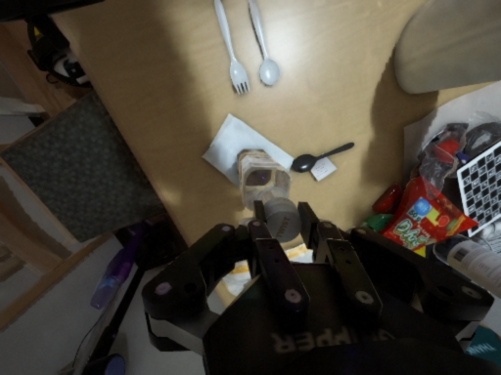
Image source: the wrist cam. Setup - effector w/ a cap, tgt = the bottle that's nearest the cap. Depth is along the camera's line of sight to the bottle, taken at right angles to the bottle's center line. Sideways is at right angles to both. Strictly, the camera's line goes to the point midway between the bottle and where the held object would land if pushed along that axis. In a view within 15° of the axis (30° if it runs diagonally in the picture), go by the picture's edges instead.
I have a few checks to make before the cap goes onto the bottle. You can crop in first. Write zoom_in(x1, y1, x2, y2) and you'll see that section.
zoom_in(230, 150, 330, 250)
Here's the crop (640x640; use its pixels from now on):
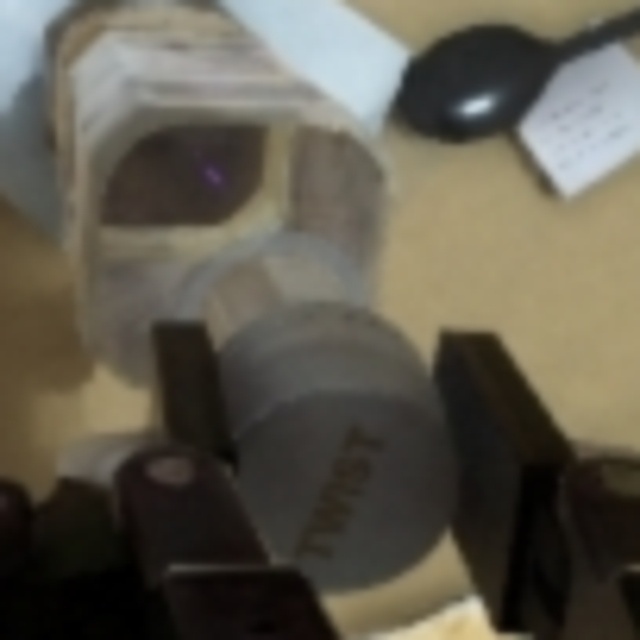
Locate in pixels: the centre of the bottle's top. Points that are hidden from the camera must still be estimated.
(300, 375)
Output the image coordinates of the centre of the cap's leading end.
(314, 409)
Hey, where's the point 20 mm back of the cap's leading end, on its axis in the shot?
(339, 490)
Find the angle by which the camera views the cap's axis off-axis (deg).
30°
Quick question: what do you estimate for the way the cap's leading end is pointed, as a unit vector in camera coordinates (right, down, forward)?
[-0.01, -0.36, 0.93]
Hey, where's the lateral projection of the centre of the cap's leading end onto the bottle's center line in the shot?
(338, 444)
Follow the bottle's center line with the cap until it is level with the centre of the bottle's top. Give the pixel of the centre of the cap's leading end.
(278, 343)
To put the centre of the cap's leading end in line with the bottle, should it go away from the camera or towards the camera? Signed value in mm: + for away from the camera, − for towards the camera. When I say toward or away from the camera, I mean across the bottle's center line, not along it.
6.5
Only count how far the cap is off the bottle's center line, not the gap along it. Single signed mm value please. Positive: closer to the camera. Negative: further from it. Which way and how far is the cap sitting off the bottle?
6.5
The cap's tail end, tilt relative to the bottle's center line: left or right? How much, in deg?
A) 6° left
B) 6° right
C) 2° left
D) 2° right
A
